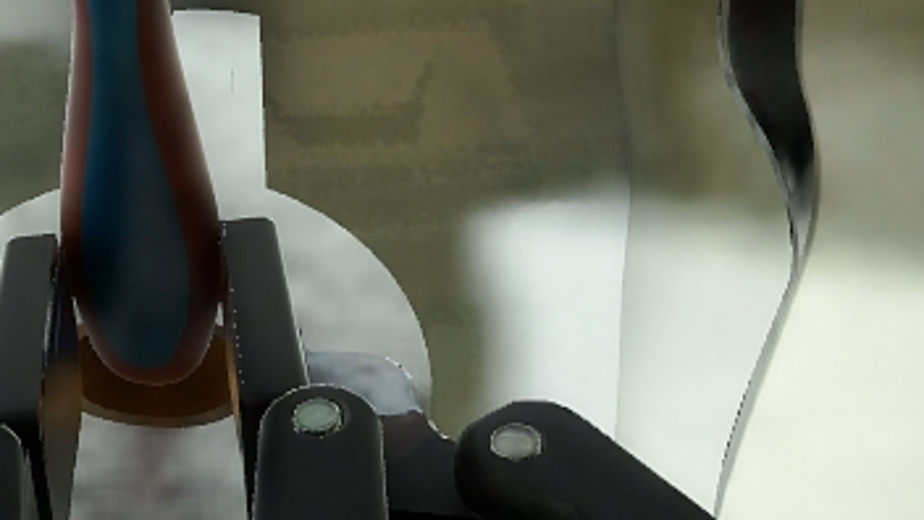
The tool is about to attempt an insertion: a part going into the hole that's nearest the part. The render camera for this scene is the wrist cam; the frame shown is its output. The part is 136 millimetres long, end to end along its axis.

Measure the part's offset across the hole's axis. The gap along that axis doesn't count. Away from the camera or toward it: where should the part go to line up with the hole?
Away from it
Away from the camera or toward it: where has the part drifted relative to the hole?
Toward it
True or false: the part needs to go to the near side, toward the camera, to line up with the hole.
False
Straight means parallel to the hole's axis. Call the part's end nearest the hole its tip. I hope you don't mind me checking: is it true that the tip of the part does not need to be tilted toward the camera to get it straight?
No
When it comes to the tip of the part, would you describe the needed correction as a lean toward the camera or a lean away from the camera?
Toward
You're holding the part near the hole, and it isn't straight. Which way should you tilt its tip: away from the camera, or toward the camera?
toward
